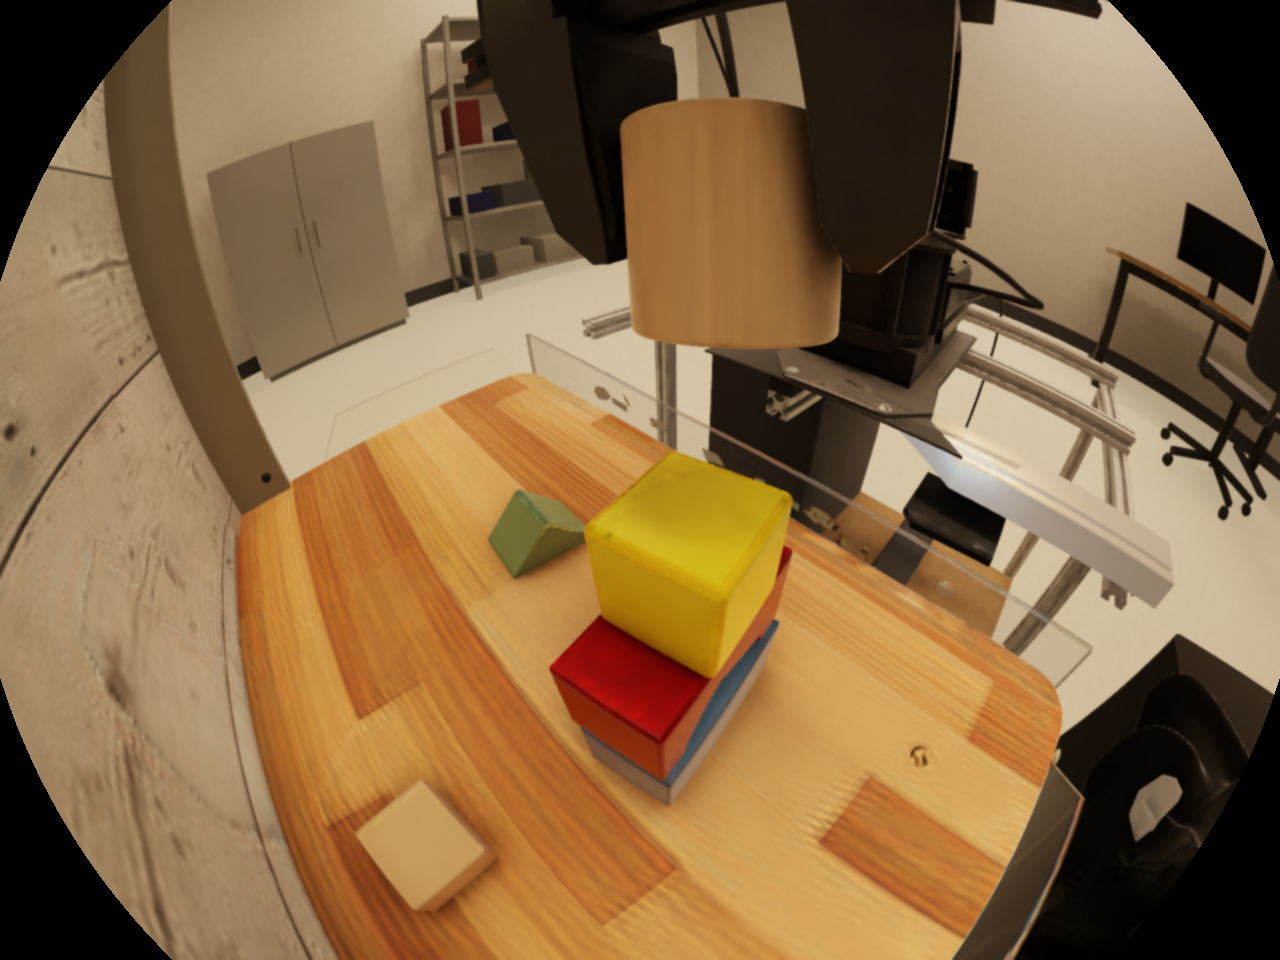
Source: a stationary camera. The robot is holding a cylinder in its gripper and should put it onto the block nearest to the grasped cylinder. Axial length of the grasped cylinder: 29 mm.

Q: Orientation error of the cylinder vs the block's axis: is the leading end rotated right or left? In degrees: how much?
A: 1.8 deg right

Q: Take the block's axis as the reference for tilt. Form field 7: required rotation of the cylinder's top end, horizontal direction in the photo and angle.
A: Right, 1.8°

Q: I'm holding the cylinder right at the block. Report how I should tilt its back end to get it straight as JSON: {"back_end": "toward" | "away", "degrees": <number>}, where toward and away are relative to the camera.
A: {"back_end": "toward", "degrees": 9.5}

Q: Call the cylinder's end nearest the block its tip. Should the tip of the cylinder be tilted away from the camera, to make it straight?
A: Yes

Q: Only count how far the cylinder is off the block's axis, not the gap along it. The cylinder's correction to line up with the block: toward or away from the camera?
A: Toward

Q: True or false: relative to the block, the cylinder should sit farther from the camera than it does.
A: False
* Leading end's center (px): (734, 327)
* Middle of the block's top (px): (693, 508)
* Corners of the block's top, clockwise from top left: (580, 525), (670, 445), (795, 491), (725, 597)
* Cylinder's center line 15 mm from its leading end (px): (734, 222)
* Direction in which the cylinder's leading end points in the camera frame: [0.05, 0.87, 0.48]
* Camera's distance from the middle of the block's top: 8.3 cm
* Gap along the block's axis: 33.5 mm
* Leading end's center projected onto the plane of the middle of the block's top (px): (722, 506)
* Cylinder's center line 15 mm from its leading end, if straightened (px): (738, 223)
